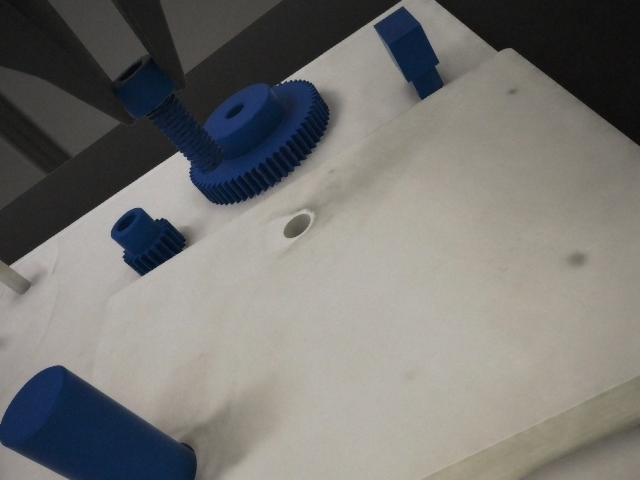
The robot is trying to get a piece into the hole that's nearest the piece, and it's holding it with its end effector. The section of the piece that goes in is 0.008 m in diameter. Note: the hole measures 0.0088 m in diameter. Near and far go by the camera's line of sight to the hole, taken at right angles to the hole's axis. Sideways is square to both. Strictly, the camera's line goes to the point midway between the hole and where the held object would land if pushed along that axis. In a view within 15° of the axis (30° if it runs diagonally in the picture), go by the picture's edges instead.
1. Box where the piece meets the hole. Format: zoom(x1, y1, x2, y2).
zoom(110, 50, 380, 320)
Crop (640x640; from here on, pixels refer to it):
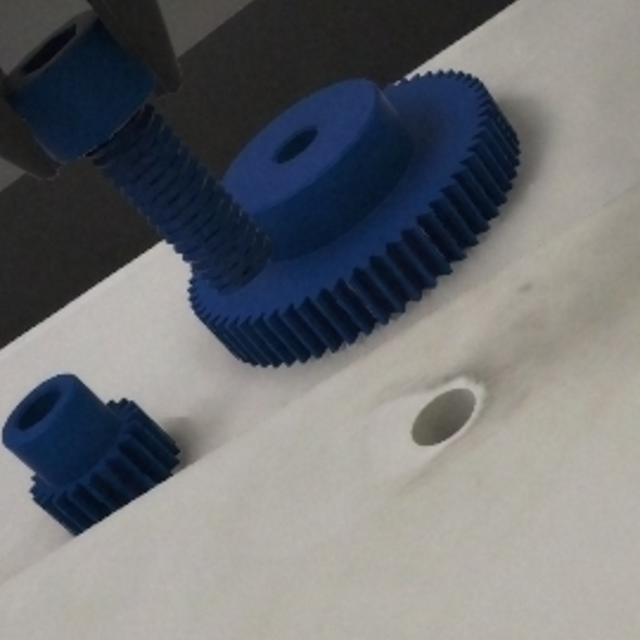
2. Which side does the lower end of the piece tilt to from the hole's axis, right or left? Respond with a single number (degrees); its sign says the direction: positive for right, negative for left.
1
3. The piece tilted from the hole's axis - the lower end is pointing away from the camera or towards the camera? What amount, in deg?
1 deg towards
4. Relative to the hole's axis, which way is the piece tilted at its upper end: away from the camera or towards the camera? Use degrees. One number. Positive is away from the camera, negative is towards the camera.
1
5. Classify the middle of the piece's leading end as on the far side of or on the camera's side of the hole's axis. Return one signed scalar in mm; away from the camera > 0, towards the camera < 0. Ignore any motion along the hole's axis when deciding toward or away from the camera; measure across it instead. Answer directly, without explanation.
-4
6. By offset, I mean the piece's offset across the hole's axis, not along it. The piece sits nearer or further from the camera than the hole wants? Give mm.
Nearer, 4 mm.
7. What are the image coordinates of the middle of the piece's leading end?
[244, 267]
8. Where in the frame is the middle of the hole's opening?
[442, 415]
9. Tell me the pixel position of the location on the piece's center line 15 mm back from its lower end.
[143, 158]
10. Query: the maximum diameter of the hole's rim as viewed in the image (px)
75
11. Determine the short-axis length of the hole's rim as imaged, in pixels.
40
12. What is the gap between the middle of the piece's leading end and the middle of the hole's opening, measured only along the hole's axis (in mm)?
32
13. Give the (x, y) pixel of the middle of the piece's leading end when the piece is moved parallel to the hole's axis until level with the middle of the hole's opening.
[416, 463]
